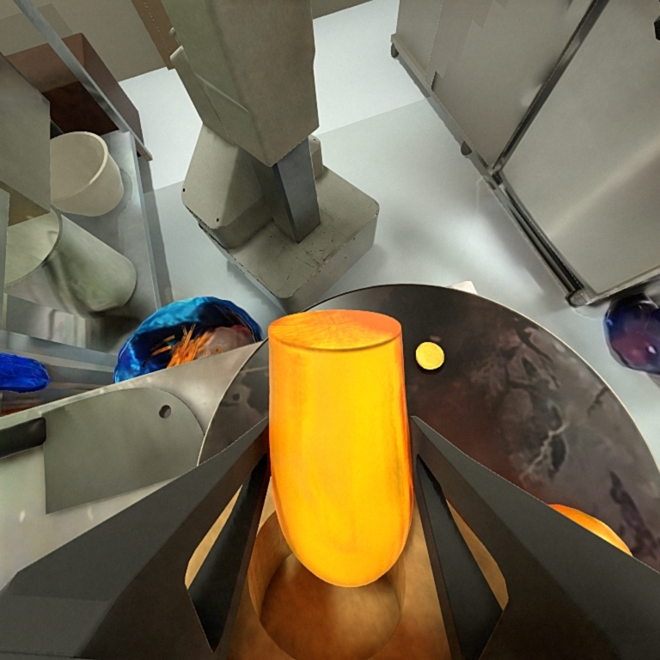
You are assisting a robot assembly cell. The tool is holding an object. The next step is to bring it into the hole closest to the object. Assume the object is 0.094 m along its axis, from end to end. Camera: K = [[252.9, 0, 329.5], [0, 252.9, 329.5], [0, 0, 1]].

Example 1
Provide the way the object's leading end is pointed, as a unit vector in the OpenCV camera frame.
[0.05, 0.95, 0.30]

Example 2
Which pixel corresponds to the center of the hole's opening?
[324, 556]

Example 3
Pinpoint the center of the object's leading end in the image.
[342, 523]

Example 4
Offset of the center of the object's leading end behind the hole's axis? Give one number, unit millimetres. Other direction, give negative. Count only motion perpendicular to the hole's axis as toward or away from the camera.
11.8

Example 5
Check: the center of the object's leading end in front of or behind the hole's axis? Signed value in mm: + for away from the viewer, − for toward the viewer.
11.8

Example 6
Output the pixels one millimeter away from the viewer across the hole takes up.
2.8

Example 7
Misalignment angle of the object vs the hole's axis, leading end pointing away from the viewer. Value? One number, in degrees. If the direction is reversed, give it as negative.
1

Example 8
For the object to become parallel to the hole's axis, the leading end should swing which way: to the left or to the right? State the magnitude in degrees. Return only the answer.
0 degrees

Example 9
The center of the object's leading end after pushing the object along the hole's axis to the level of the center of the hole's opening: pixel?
[343, 524]
